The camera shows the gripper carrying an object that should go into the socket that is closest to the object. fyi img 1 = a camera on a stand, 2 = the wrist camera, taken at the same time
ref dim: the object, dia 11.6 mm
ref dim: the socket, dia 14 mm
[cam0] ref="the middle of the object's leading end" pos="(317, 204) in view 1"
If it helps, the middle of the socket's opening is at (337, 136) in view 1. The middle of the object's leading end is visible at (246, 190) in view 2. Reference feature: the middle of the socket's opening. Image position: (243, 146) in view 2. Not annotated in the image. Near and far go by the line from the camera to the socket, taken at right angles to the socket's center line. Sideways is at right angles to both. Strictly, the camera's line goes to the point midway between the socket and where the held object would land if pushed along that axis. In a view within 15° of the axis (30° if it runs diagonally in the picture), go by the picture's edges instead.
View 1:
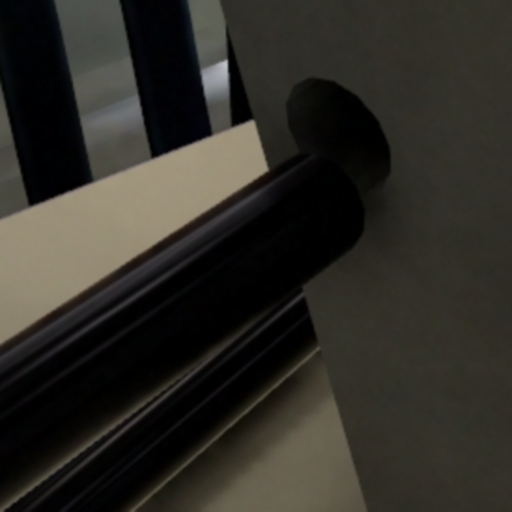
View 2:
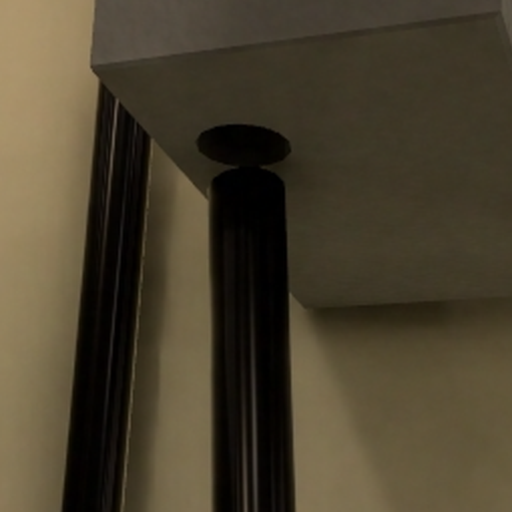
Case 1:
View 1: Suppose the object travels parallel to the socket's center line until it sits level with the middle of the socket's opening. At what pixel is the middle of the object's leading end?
(340, 186)

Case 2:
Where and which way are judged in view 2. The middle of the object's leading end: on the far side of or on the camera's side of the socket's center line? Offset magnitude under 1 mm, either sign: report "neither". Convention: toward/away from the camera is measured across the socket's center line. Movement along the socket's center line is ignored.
far side

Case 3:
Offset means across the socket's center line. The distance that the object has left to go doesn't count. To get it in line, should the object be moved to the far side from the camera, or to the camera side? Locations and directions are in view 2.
To the camera side, 6 mm.

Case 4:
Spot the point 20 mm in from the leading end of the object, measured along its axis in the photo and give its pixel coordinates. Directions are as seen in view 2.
(249, 308)

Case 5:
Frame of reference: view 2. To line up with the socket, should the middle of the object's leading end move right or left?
left

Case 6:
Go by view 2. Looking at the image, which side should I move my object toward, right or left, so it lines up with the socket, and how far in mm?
Left, 1 mm

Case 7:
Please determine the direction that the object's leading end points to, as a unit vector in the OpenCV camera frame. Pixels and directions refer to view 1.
[0.63, -0.33, 0.70]

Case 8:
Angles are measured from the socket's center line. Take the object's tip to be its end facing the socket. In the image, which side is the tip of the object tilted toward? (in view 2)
Left

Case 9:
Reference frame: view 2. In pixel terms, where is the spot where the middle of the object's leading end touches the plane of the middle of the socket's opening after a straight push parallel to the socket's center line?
(248, 165)

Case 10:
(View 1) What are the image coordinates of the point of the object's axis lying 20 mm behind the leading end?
(203, 284)

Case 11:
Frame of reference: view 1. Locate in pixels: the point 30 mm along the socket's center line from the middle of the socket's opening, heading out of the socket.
(137, 291)

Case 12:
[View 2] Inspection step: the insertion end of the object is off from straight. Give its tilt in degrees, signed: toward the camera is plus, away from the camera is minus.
-12°

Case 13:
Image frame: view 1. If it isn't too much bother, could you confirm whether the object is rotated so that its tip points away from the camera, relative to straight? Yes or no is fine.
Yes

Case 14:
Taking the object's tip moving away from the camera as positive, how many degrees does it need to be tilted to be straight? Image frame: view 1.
-12°

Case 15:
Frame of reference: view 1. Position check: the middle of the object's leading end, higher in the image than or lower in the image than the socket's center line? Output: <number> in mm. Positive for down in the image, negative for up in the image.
4
